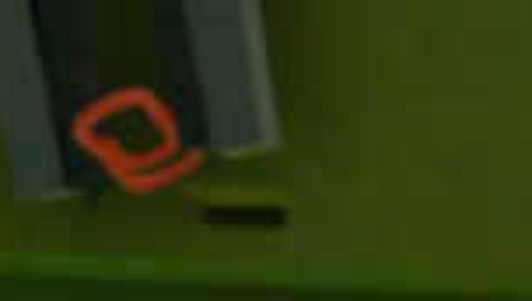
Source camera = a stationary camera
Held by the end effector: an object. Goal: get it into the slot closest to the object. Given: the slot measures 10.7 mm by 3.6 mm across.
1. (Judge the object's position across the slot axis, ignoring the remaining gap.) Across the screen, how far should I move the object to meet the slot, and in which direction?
4.4 mm to the right
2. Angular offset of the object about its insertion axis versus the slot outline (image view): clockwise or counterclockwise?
counterclockwise
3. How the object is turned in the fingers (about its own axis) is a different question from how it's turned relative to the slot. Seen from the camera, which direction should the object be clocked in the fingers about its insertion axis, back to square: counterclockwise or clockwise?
clockwise
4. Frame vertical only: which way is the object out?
Toward the top
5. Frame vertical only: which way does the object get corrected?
Toward the bottom
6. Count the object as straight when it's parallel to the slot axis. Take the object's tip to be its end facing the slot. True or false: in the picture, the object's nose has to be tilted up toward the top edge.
True
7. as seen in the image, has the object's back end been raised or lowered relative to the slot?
it's been raised.
